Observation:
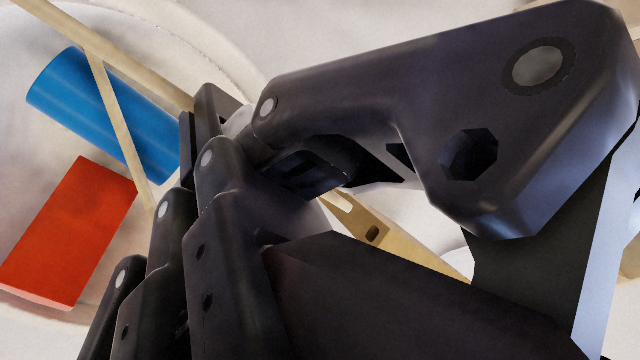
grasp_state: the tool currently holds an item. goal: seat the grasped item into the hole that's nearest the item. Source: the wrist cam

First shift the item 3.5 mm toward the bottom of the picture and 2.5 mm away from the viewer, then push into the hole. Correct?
No. Tilt the item's rear end 8.2 degrees away from the viewer, pivoting on its leading end. Then make that move, and guide it straight in.
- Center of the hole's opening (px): [372, 233]
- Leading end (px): [348, 207]
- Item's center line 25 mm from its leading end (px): [299, 175]
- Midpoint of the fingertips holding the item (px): [217, 113]
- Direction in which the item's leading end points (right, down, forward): [0.71, 0.47, 0.51]
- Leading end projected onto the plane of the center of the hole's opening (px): [379, 228]
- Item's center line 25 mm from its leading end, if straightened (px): [295, 173]
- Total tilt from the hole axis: 8.2 degrees
